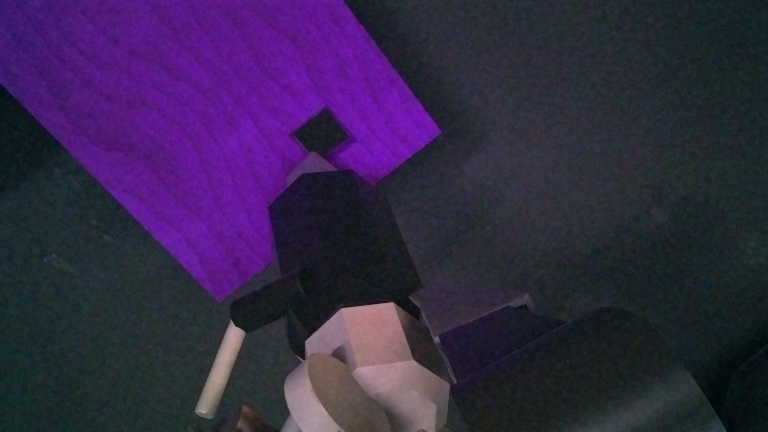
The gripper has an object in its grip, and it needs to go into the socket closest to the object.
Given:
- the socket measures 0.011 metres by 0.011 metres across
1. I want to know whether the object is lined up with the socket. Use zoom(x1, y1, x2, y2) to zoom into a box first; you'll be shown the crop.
zoom(200, 60, 430, 290)
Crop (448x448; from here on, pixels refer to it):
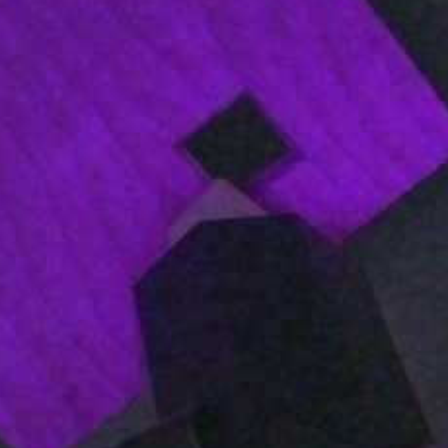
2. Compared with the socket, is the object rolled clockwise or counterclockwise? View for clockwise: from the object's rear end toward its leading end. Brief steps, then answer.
Across its leading end, its midline runs from [196, 233] to [240, 189]
Matched to the socket, that would run from [192, 230] to [244, 192]
So it's rolled about 9° counterclockwise
So: Counterclockwise
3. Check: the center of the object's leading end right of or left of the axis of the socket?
Left
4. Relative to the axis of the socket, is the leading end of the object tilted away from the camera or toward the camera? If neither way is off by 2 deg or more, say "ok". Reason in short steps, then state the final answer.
Leading end at [218, 211]
30 mm back along its center line: [257, 343]
If it were straight, that would be at [243, 300]
The difference has a component of 46.8 px away from the camera
At about 8.29 px/mm, that's 46.8 / 8.29 = 5.6 mm
Its rear end leans asin(5.6 / 30) = 11° that way, so its leading end points toward the camera
So: Toward
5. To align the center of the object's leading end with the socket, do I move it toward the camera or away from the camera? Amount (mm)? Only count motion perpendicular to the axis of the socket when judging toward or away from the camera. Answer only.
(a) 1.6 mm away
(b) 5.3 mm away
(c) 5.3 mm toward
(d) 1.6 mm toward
c
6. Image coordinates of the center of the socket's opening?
[238, 154]
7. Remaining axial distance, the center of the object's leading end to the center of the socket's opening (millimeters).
3.5 mm
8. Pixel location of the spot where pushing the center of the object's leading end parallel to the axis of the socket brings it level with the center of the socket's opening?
[215, 202]
